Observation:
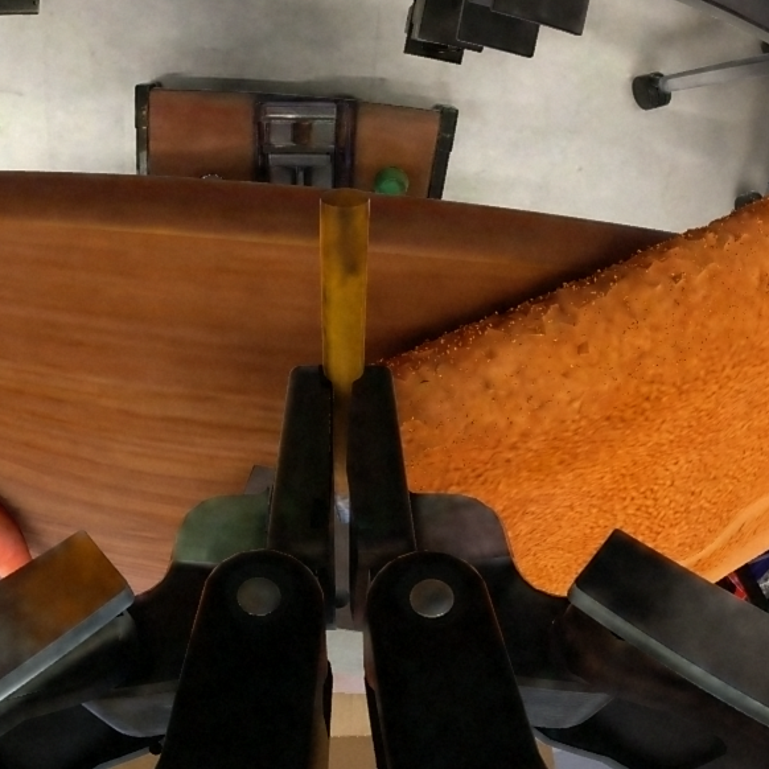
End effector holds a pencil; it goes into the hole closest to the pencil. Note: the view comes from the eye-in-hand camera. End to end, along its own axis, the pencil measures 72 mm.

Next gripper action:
Tilt the pencil's rear end 4 degrees right and 4 degrees away from the camera, pivoting on its leading end. Move the pencil 3.5 mm toward the camera. Then push it straight in.
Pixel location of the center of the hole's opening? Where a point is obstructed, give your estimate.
[336, 597]
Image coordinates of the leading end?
[345, 516]
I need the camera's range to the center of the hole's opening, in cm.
13.9 cm
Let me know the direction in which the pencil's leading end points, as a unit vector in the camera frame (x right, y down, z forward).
[-0.05, 0.86, 0.51]
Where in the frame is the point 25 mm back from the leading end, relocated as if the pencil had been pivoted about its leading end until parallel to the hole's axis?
[354, 437]
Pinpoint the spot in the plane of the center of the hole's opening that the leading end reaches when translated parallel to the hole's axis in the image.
[337, 586]
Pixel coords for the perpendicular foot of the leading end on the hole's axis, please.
[344, 529]
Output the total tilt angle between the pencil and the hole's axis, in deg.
6
